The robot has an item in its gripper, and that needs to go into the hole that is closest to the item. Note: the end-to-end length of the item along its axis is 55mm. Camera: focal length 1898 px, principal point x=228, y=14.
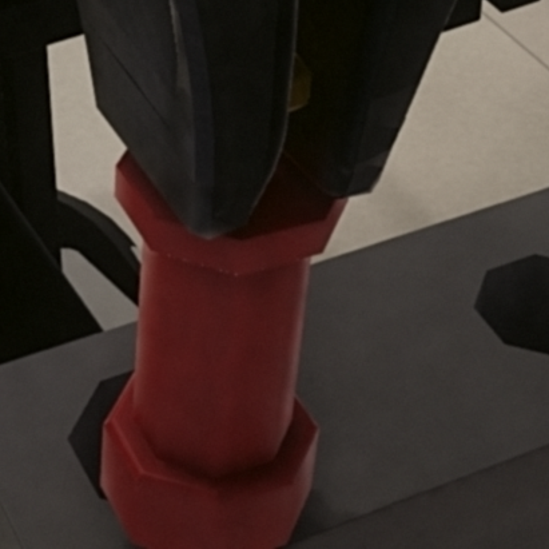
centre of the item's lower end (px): x=205, y=493
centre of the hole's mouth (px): x=178, y=434
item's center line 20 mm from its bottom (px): x=219, y=339
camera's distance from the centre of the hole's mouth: 20.3 cm
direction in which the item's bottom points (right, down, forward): [-0.07, 0.84, 0.53]
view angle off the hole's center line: 43.6 degrees
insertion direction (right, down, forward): [0.00, 0.83, 0.56]
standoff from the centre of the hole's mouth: 5.2 mm
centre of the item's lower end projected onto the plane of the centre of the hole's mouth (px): x=206, y=529
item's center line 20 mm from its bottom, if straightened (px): x=203, y=343
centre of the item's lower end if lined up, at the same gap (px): x=177, y=399
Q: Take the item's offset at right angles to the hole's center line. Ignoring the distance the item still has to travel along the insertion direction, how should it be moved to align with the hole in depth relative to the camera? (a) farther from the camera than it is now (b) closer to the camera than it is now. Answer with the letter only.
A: a
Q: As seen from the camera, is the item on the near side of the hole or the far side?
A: near
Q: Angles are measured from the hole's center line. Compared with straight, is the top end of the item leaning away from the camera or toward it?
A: Away
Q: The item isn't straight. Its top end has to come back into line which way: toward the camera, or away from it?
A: toward
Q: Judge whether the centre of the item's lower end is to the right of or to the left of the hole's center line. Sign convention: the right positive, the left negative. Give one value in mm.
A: +2.6
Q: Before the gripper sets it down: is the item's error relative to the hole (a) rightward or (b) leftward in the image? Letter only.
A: a
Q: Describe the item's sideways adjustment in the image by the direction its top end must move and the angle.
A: Left, 4.1°
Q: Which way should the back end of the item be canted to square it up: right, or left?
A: It should be canted left.
